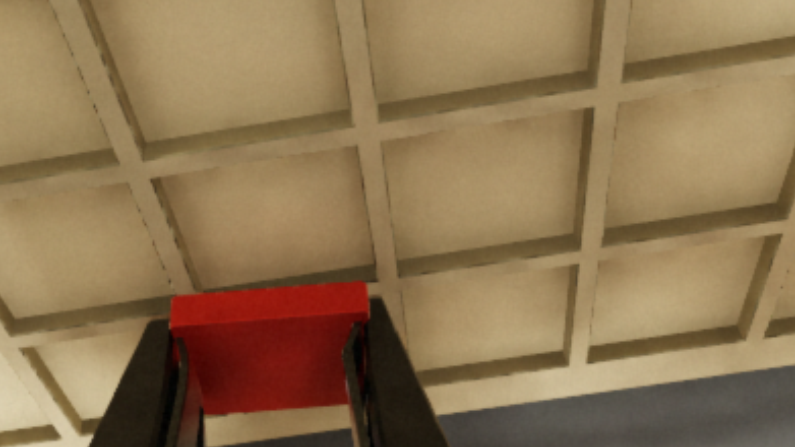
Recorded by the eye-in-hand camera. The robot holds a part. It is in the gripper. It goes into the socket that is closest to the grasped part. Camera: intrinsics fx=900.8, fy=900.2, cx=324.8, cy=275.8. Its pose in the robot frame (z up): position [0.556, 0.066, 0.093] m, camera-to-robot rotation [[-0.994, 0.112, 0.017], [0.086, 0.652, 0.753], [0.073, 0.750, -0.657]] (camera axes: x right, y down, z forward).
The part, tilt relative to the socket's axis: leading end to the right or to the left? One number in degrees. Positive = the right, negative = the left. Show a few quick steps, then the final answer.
Leading end at (278,337)
10 mm back along its center line: (280,402)
If it were straight, that would be at (281,398)
The difference has a component of 1.5 px to the left
At about 7.6 px/mm, that's 1.5 / 7.6 = 0.2 mm
Its back end leans asin(0.2 / 10) = 1° that way, so its leading end points to the right
So: 1

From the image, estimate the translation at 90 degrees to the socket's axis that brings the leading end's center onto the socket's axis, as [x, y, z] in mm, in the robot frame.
[-0.9, -10.2, 0.0]

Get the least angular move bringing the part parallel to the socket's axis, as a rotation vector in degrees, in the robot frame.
[6, -2, 0]

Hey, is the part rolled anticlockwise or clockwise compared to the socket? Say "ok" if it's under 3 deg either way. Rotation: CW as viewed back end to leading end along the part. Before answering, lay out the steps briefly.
Across its leading end, its midline runs from (188,344) to (369,330)
Matched to the socket, that would run from (189,348) to (368,326)
So it's rolled about 4° clockwise
So: Clockwise

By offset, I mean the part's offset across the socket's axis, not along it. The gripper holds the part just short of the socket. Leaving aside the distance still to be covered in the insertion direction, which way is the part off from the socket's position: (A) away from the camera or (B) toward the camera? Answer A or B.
A

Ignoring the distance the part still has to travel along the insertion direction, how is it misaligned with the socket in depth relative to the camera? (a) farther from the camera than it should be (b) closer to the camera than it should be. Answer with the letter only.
a

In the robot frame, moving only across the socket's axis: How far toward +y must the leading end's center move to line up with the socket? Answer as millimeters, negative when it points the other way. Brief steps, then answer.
Move to the right ≈ -0.1 mm, along [-1.00, 0.10, 0.00]
Move further from the camera ≈ -10.2 mm, along [0.10, 1.00, 0.00]
y: -0.1 × 0.1 + -10.2 × 1.0 = -10.2 mm
So: -10.2

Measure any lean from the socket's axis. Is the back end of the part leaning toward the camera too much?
No

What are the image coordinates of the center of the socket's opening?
(272,233)

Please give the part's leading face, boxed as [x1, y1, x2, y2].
[169, 278, 371, 387]

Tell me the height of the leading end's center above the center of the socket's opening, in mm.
10.2

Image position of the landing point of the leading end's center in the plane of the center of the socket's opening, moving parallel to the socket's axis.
(275,282)
